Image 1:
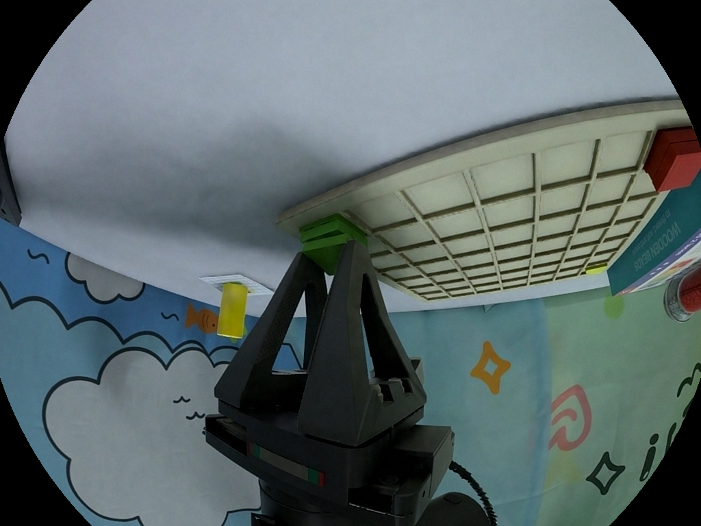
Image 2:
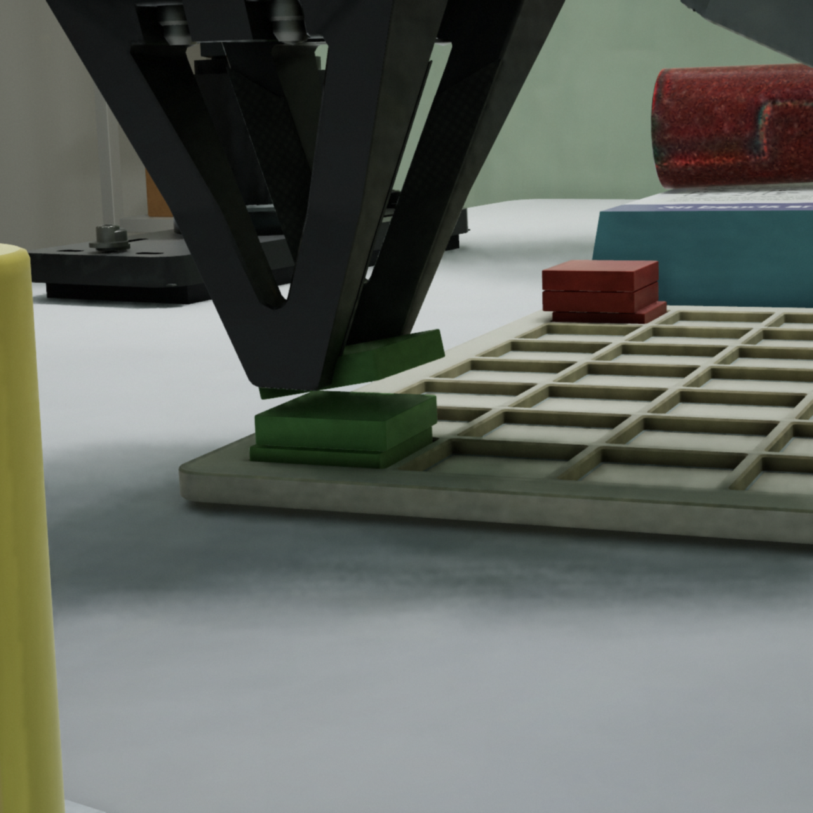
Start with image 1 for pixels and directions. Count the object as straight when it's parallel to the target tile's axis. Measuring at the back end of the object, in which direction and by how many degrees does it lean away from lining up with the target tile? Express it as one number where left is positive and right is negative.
+7°
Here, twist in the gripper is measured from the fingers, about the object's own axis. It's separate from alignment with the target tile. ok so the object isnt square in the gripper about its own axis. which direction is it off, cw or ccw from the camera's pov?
cw
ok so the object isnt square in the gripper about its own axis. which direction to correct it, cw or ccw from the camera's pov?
ccw
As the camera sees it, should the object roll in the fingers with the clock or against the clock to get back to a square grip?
against the clock
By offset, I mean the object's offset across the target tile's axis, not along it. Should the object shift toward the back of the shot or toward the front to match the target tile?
Toward the back
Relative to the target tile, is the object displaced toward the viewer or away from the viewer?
Toward the viewer
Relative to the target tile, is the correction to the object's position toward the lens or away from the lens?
Away from the lens
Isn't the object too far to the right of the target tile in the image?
Yes
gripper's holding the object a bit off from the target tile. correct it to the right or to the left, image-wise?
to the left
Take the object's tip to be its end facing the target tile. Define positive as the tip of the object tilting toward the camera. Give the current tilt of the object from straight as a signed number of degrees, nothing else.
-9
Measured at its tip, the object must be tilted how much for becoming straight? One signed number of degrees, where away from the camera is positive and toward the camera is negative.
-9°
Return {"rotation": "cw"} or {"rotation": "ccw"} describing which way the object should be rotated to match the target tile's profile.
{"rotation": "ccw"}
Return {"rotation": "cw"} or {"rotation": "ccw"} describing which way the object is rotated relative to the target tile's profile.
{"rotation": "cw"}
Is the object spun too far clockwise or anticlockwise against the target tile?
clockwise
